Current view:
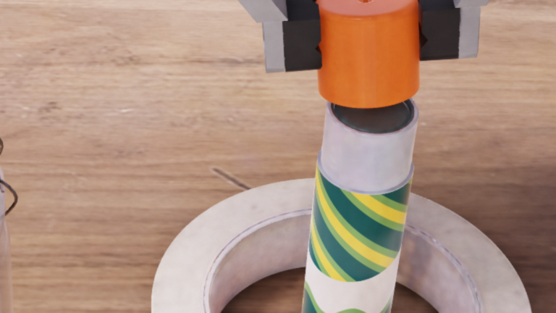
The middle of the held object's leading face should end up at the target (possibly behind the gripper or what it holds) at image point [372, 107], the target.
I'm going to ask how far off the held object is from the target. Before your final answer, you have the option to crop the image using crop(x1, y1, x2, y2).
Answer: crop(210, 0, 460, 250)
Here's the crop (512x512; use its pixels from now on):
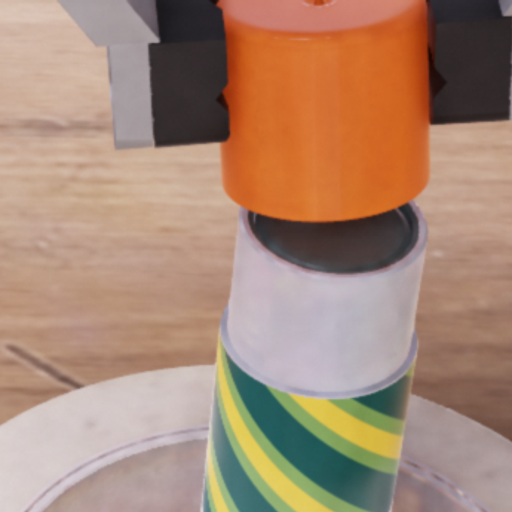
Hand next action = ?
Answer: Tilt the held object's top 9 deg to the right and 11 deg toward the viewer, pivoting on its lower end. Move the held object 0.2 cm to the right and 0.1 cm toward the viewer. Then guide it straight on.
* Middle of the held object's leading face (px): (325, 177)
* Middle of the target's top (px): (333, 220)
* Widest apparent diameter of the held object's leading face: 209 px
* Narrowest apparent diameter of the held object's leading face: 87 px
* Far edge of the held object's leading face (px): (334, 134)
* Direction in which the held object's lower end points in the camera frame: [0.07, 0.89, 0.46]
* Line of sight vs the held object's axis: 65 deg
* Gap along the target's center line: 0.6 cm
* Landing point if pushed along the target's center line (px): (321, 213)
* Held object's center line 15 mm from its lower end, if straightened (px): (338, 79)
